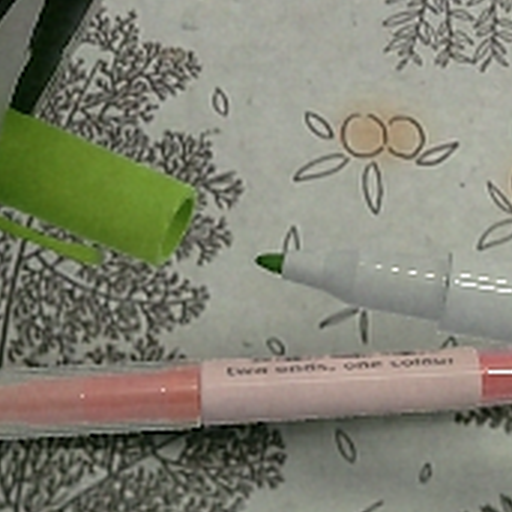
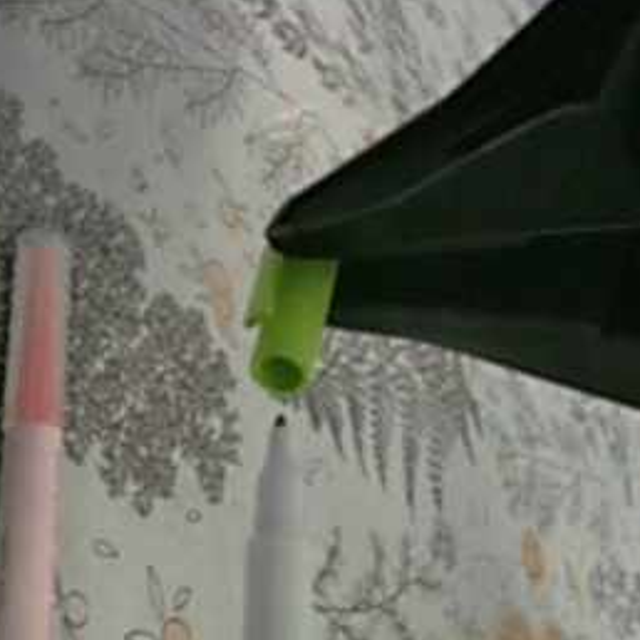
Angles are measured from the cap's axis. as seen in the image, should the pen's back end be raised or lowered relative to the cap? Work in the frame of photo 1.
it should be lowered.

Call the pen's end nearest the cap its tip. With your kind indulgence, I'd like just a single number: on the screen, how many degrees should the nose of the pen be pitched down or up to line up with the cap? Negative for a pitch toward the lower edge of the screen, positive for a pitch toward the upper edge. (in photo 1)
+14°

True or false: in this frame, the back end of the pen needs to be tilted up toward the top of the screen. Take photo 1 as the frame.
False

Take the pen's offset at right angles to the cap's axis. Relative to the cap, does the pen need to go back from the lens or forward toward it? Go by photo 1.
Back from the lens, 3.4 mm.
